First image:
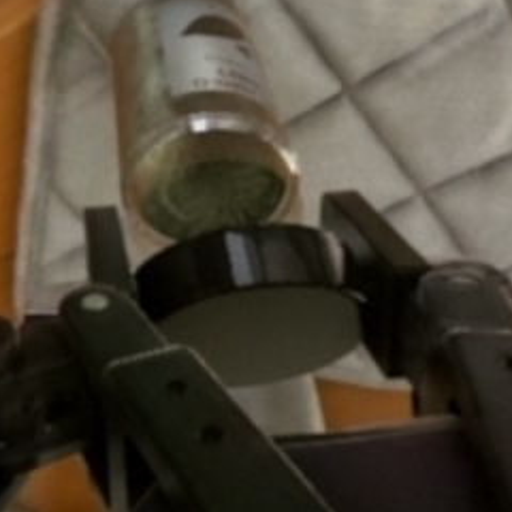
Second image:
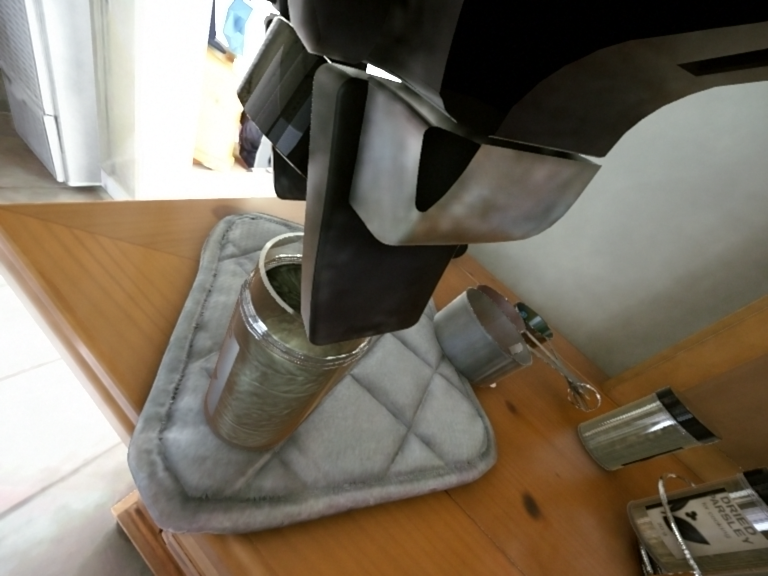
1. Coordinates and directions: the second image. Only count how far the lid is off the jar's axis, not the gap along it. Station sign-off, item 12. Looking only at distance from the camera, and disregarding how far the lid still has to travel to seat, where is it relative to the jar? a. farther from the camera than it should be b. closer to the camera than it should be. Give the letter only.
b

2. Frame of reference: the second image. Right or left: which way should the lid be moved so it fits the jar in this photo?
right

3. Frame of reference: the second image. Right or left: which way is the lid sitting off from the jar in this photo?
left

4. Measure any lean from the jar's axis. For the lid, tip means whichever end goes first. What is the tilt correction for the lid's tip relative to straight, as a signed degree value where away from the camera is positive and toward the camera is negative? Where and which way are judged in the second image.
+11°

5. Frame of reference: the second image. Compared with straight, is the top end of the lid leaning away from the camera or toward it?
Away

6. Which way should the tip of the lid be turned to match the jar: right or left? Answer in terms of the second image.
Right
